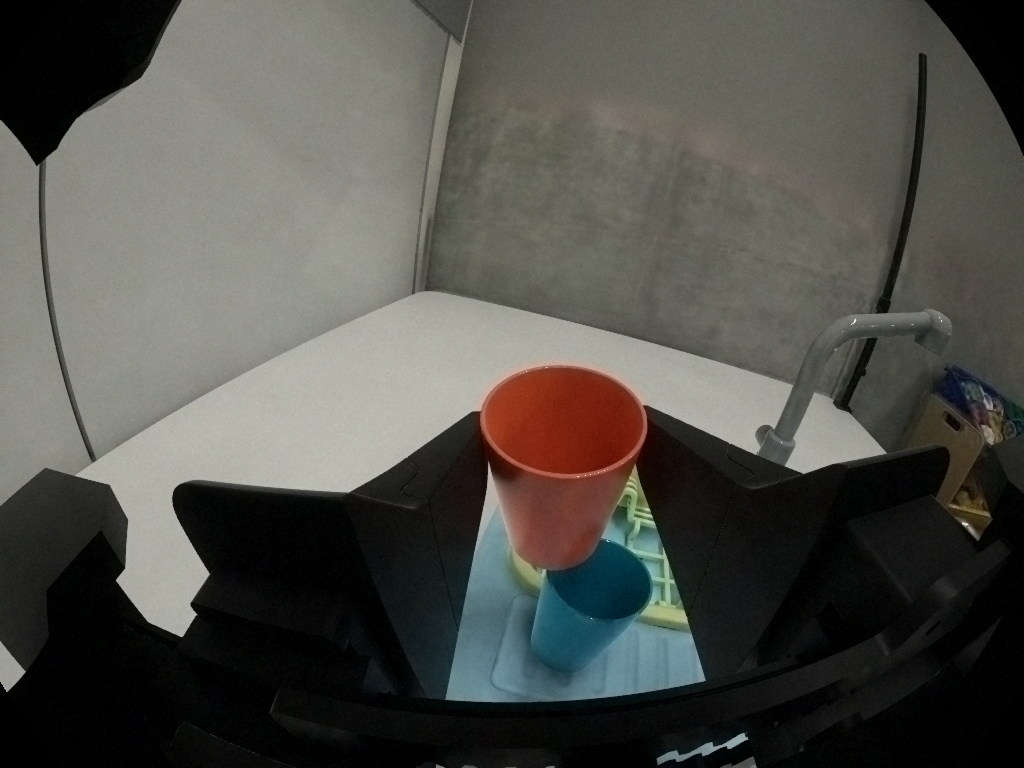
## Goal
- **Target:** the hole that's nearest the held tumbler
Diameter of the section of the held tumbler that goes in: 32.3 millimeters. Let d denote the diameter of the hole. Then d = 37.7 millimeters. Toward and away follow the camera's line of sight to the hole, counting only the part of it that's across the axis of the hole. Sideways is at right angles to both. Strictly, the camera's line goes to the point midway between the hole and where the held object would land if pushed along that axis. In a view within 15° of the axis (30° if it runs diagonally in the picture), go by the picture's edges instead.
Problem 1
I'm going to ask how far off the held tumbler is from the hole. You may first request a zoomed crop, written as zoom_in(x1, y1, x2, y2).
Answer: zoom_in(330, 300, 690, 660)
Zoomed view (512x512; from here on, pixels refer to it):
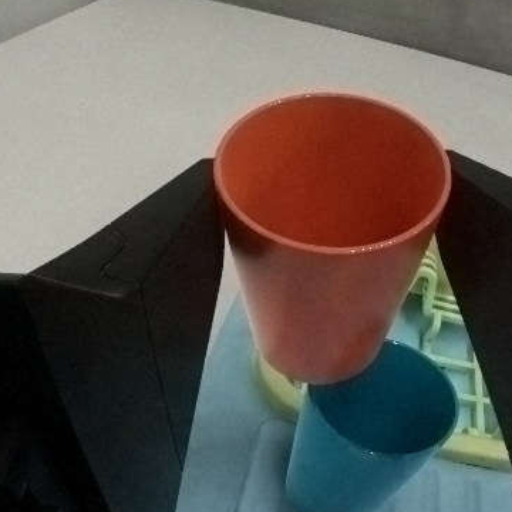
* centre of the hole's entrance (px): (385,392)
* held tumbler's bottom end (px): (318,328)
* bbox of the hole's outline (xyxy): [313, 339, 455, 454]
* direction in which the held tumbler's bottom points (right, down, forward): [0.03, 0.80, 0.60]
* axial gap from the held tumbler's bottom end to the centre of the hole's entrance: 16.7 mm
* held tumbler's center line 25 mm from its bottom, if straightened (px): (345,247)
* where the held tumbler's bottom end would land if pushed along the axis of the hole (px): (303,372)
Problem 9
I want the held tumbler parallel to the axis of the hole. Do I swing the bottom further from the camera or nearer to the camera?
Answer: nearer
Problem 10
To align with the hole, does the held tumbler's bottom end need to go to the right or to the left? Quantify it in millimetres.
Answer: 21.5 mm right
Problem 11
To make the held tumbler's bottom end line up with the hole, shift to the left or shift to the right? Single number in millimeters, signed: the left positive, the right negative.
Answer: -21.5
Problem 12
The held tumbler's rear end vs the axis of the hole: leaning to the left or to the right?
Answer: left
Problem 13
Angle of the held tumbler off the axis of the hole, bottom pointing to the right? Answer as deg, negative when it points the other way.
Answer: +5
